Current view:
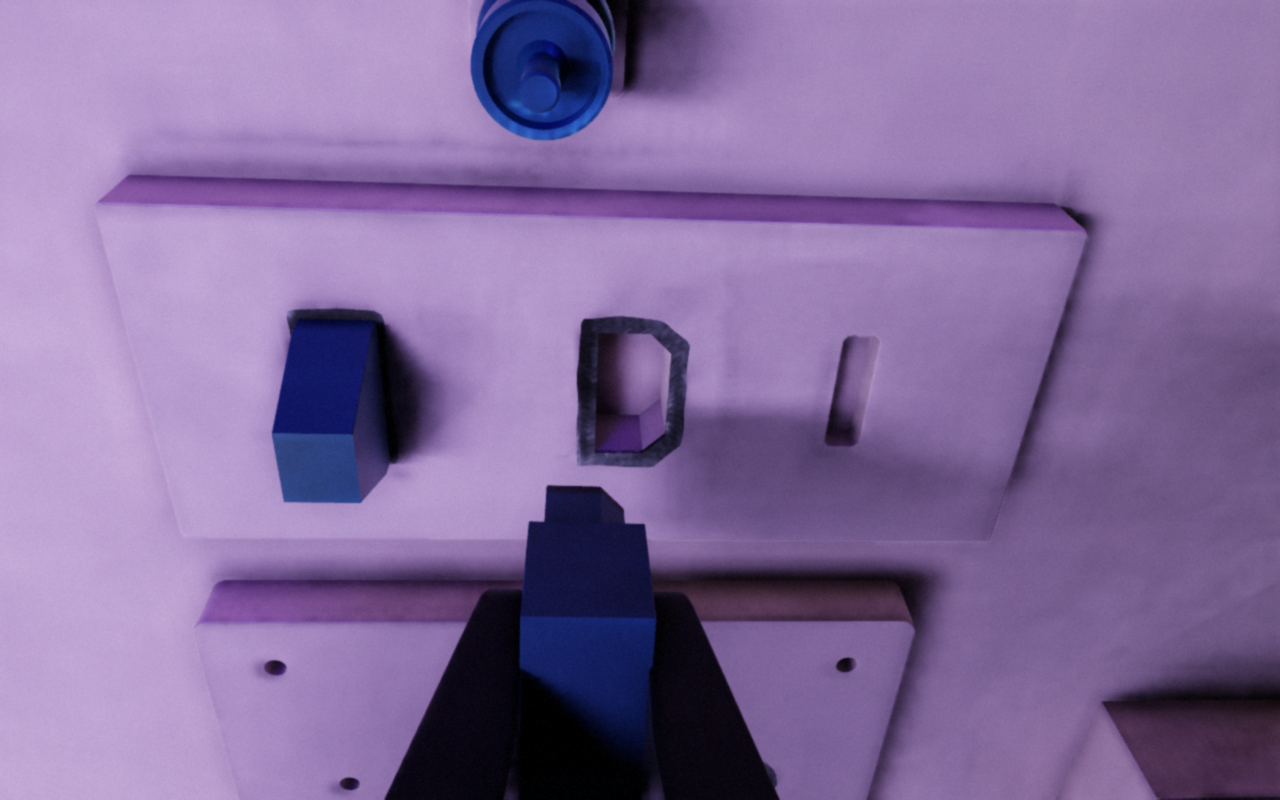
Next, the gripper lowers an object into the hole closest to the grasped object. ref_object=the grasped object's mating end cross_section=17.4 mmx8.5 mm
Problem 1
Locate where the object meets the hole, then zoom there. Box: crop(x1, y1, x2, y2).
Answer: crop(300, 170, 930, 800)
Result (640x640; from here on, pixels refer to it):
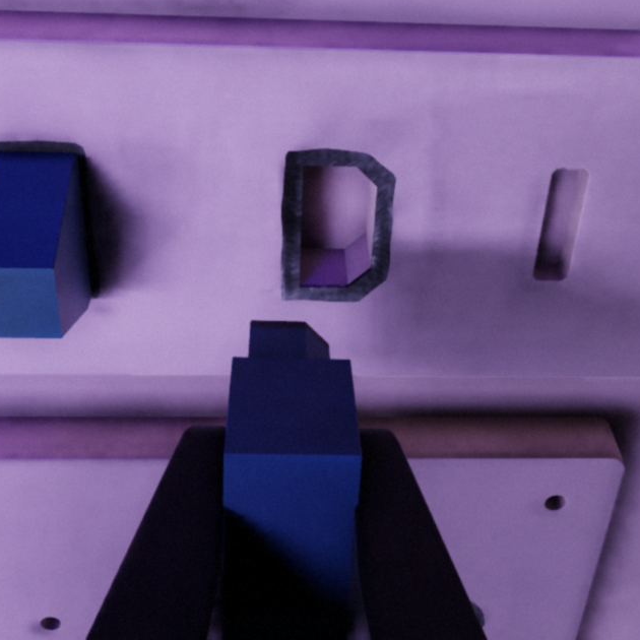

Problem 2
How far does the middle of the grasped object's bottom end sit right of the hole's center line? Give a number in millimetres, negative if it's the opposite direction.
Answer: -7

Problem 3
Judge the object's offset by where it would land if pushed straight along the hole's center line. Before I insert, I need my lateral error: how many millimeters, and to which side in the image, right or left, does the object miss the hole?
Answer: 7 mm, left

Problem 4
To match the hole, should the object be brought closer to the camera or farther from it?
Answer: Closer

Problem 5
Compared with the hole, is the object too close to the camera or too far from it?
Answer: Too far

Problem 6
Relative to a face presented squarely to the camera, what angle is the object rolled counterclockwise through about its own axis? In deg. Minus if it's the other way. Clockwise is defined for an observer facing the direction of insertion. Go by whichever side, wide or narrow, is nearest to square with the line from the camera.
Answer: -2

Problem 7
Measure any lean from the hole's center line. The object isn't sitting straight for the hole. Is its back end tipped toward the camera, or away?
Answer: Toward

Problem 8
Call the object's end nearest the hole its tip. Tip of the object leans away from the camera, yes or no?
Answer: Yes
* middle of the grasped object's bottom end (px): (287, 390)
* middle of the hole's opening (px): (337, 229)
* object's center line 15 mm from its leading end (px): (288, 476)
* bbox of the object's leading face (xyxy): [247, 320, 328, 455]
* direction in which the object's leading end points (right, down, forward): [-0.06, -0.41, 0.91]
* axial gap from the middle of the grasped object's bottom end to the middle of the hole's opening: 24 mm
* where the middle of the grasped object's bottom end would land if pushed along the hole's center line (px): (286, 266)
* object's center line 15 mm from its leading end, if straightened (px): (288, 494)
